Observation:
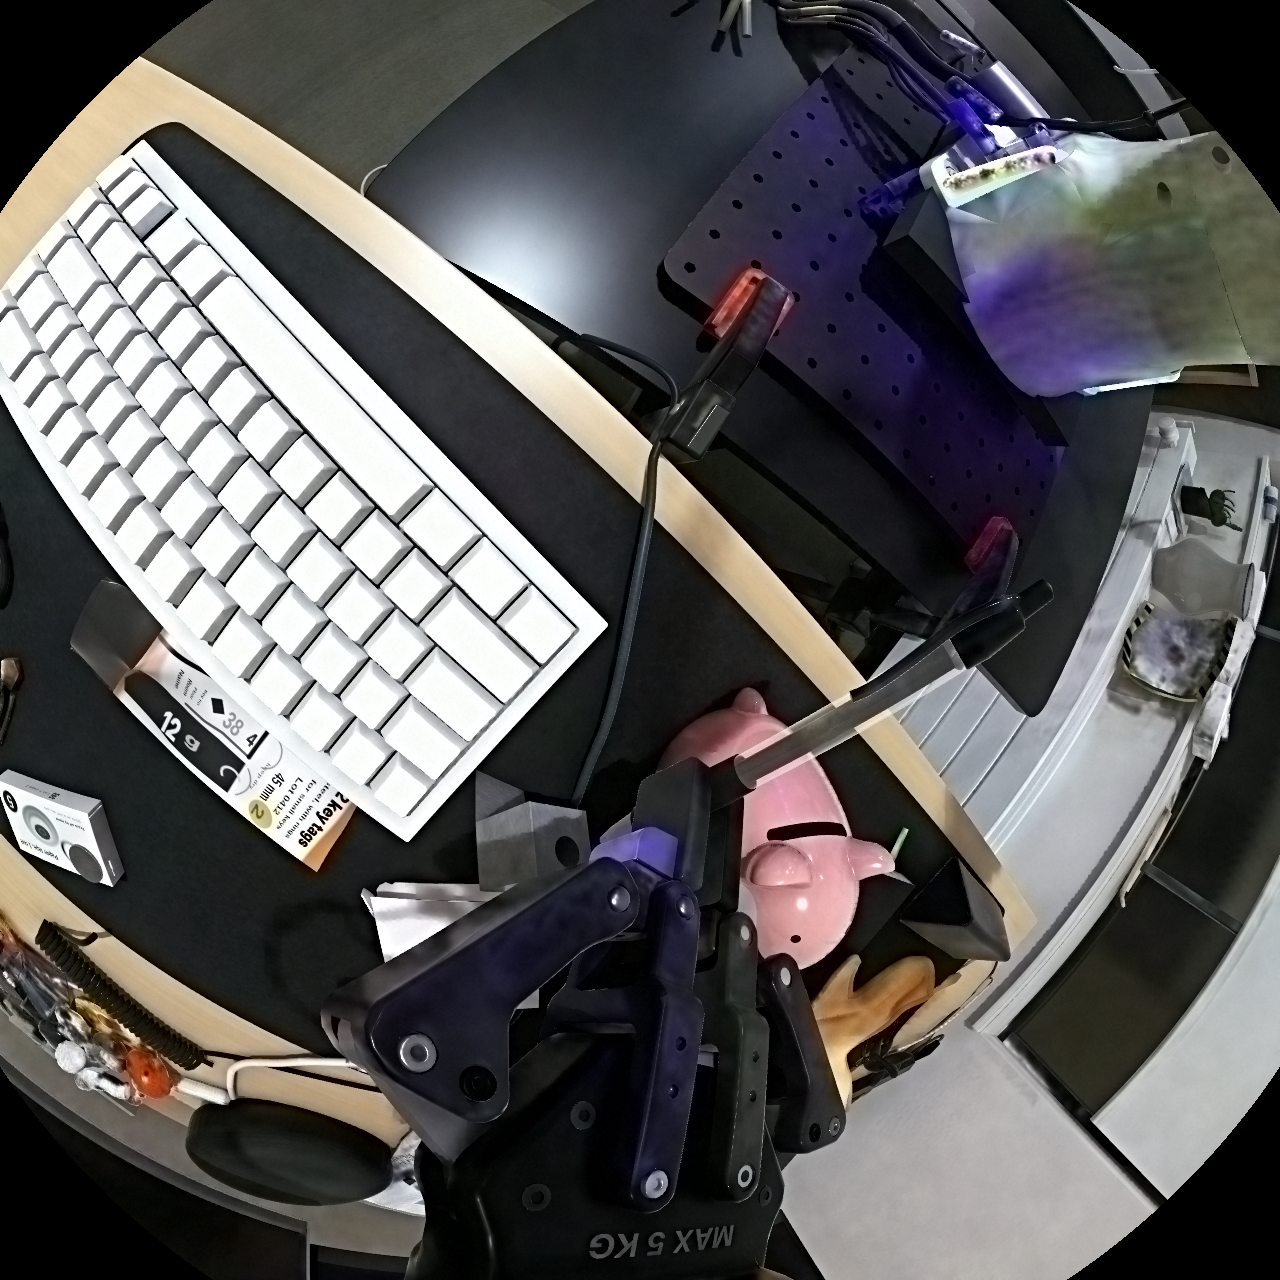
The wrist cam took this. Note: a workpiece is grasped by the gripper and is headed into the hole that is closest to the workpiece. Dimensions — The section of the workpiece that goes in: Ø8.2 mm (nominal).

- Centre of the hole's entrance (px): (567, 851)
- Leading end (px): (603, 841)
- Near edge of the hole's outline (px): (556, 855)
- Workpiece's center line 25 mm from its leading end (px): (662, 814)
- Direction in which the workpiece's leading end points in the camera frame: [-0.71, 0.53, 0.47]
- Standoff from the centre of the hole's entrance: 14.6 mm
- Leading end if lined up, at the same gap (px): (599, 842)
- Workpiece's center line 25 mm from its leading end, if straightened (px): (666, 820)
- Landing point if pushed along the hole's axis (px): (572, 850)
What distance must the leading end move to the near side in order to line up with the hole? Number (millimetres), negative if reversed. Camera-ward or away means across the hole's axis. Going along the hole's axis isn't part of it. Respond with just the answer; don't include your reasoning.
2.4
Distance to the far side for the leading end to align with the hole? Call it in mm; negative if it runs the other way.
-2.4
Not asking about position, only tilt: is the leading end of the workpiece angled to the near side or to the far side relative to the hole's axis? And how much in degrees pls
1.6 degrees to the far side
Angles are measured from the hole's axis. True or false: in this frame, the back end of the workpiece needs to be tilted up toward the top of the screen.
False
